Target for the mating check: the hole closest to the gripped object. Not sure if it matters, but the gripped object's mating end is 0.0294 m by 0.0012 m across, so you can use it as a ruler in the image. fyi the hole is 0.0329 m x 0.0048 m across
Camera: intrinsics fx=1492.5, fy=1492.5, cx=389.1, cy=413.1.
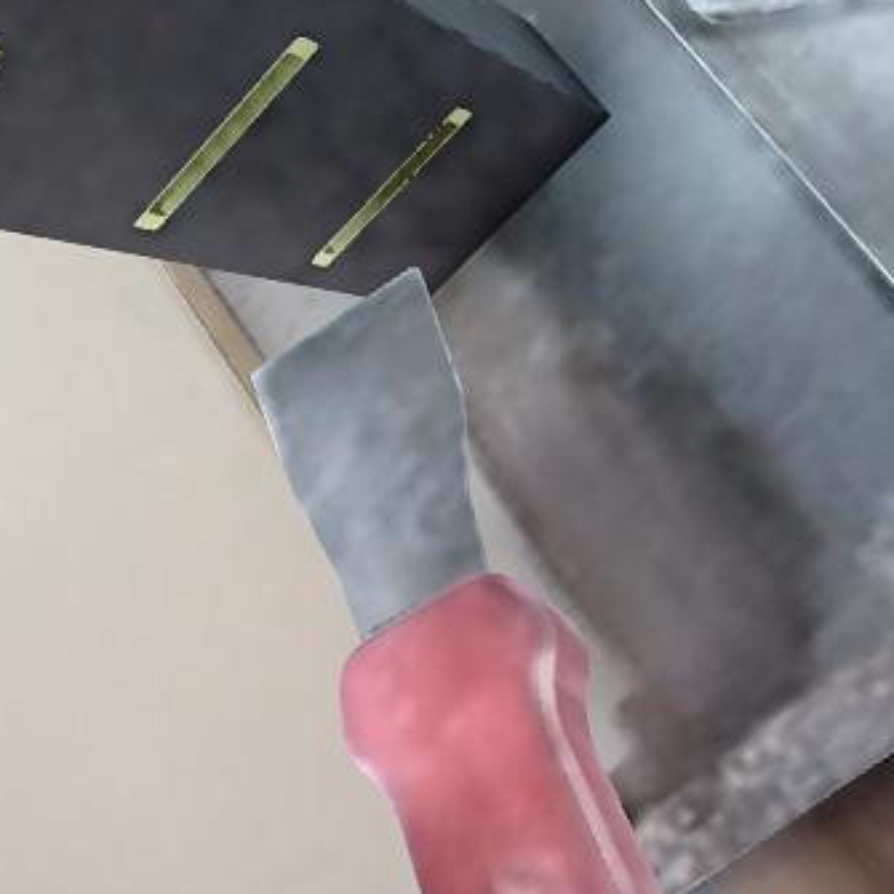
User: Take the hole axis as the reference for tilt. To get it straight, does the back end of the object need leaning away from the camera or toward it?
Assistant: Away from the camera
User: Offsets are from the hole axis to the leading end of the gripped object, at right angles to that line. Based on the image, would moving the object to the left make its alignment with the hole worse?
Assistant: Yes
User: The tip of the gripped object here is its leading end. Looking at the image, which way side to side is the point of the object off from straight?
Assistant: Right
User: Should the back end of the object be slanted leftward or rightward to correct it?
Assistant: It should be slanted rightward.
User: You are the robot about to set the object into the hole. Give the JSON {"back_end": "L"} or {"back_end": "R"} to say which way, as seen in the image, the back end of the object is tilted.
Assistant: {"back_end": "L"}
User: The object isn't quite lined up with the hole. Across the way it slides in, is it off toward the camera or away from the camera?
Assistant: away
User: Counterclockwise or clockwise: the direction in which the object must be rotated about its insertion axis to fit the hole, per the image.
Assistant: counterclockwise
